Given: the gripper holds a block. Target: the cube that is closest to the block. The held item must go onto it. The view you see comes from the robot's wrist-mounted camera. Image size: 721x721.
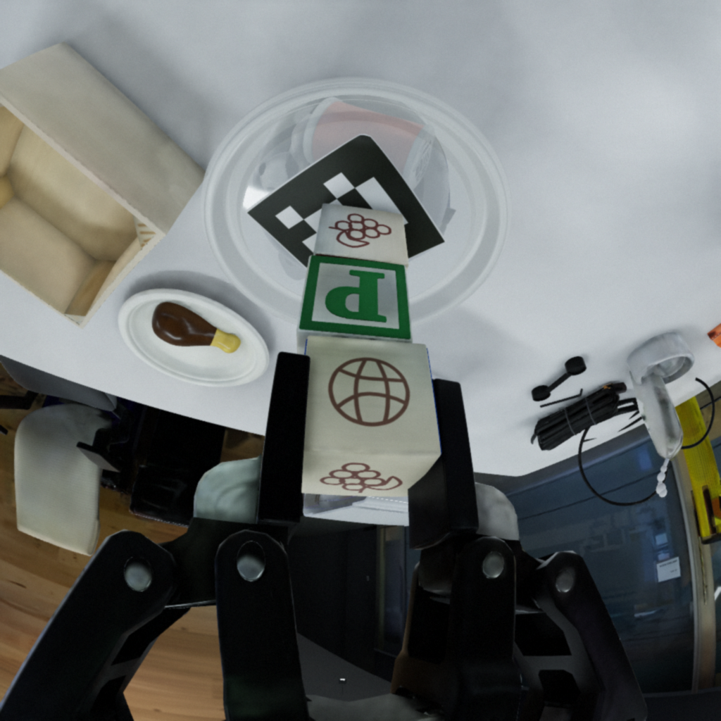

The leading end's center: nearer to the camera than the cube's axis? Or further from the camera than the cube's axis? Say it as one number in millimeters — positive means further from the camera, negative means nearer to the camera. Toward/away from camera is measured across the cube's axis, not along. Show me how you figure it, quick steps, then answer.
Leading end at x=361, y=374, cube at x=349, y=367
Gap along the axis ≈ 3.3 mm
Pushed straight on, it lands at x=361, y=364
Its miss has a component of 3.5 px nearer to the camera
Scale that way ≈ 1.93 px/mm
Offset = 3.5 / 1.93 = 1.8 mm
Answer: -1.8
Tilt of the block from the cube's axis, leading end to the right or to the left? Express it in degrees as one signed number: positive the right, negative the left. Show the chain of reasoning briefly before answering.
Leading end at x=361, y=374
20 mm back along its center line: x=361, y=441
If it were straight, that would be at x=359, y=444
The difference has a component of 1.6 px to the right
At about 4.12 px/mm, that's 1.6 / 4.12 = 0.4 mm
Its back end leans asin(0.4 / 20) = 1° that way, so its leading end points to the left
Answer: -1
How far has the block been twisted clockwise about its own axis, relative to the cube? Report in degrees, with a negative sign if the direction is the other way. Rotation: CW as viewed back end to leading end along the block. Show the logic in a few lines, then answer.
Across its leading end, its midline runs from x=306, y=370 to x=414, y=378
Matched to the cube, that would run from x=306, y=370 to x=413, y=378
So it's rolled about 1° anticlockwise
Answer: -1
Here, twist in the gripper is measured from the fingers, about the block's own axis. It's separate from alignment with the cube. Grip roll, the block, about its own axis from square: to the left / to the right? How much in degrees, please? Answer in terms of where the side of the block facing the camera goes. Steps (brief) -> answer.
Across its leading end, its midline runs from x=306, y=370 to x=414, y=378
Square in the fingers, that would run from x=307, y=366 to x=411, y=382
So it's rolled about 8° to the left
Answer: left, 8°
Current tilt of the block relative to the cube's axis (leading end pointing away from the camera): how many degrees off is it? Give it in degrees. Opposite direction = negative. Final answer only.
+5
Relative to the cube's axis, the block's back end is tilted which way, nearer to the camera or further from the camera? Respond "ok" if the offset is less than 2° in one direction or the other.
nearer
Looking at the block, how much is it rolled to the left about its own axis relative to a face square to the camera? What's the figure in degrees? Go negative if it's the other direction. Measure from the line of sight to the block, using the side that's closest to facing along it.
-7
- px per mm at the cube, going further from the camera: 1.9
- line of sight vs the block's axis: 54°
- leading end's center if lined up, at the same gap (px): x=349, y=377
